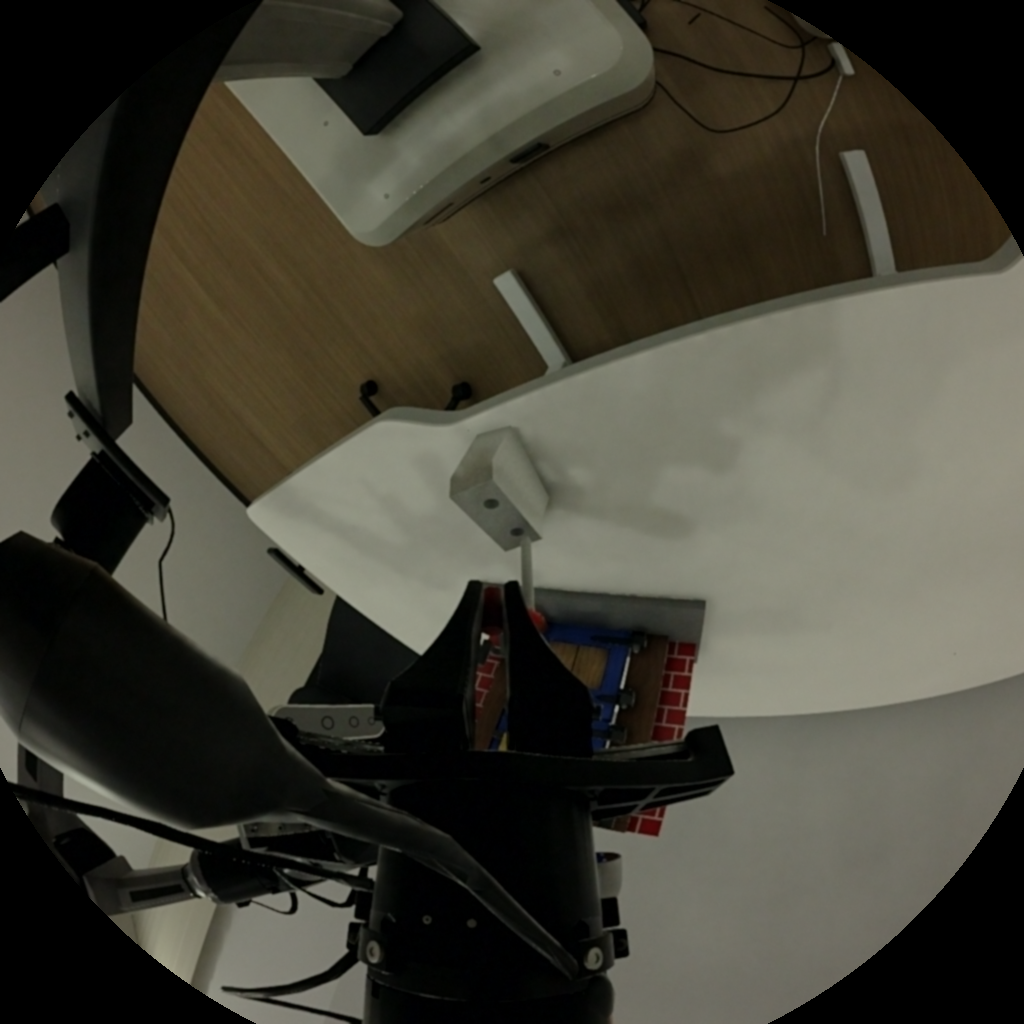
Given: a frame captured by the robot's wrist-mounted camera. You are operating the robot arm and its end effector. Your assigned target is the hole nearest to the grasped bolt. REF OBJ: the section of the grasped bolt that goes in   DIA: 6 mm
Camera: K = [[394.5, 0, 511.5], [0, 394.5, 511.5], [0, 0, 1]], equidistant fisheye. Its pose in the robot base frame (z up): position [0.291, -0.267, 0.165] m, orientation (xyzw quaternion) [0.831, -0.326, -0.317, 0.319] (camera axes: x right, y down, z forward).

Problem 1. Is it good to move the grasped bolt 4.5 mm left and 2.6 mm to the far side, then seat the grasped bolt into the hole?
Not yet. Tilt the grasped bolt's tail end 3° right and 7° to the far side, pivoting on its leading end. Then make that move, and slide it straight in.
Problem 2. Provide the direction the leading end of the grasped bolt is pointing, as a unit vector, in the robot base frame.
[-0.29, 0.18, -0.94]
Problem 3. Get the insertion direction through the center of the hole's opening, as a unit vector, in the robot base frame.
[-0.23, 0.30, -0.93]
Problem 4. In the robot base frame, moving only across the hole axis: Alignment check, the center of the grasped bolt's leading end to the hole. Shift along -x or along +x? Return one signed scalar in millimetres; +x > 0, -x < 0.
-4.8
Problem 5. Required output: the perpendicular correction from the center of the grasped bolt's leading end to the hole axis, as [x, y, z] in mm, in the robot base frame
[-4.8, 1.3, 1.6]
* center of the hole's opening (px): [517, 532]
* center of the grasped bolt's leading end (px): [525, 536]
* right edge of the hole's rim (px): [524, 531]
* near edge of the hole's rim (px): [516, 527]
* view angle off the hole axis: 54°
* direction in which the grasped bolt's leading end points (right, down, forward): [0.00, -0.70, 0.72]
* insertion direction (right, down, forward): [-0.06, -0.78, 0.63]
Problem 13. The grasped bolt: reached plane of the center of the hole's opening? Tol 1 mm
no
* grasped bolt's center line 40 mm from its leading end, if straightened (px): [532, 601]
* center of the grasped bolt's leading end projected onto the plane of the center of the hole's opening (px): [524, 528]
